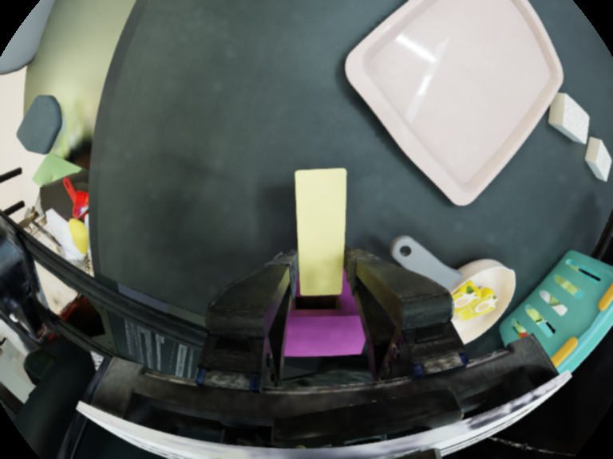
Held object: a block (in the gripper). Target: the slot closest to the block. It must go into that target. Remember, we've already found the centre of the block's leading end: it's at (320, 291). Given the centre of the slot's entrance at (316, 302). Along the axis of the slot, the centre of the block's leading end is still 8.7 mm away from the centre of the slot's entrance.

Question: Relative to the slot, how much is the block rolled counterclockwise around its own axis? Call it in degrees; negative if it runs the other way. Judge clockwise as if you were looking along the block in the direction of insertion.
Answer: -2
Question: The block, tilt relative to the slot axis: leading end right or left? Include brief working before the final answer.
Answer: Leading end at (320, 291)
50 mm back along its center line: (320, 216)
If it were straight, that would be at (325, 219)
The difference has a component of 5.7 px left
At about 1.83 px/mm, that's 5.7 / 1.83 = 3.1 mm
Its back end leans asin(3.1 / 50) = 4° that way, so its leading end points right
Answer: right
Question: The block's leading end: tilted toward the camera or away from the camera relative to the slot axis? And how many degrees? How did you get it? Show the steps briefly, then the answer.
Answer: Leading end at (320, 291)
50 mm back along its center line: (320, 216)
If it were straight, that would be at (325, 219)
The difference has a component of 3.3 px away from the camera
At about 0.7 px/mm, that's 3.3 / 0.7 = 4.7 mm
Its back end leans asin(4.7 / 50) = 5° that way, so its leading end points toward the camera
Answer: toward, 5°
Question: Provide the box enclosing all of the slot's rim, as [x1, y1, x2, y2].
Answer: [295, 296, 338, 309]
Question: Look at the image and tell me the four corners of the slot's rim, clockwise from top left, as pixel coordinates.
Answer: (295, 296), (336, 296), (338, 308), (295, 309)
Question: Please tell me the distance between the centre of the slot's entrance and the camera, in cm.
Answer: 16.1 cm
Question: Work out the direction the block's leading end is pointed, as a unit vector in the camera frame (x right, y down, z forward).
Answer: [0.03, 0.94, 0.34]
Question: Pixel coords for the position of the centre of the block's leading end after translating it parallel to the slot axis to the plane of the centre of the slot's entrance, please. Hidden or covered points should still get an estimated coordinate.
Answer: (319, 301)
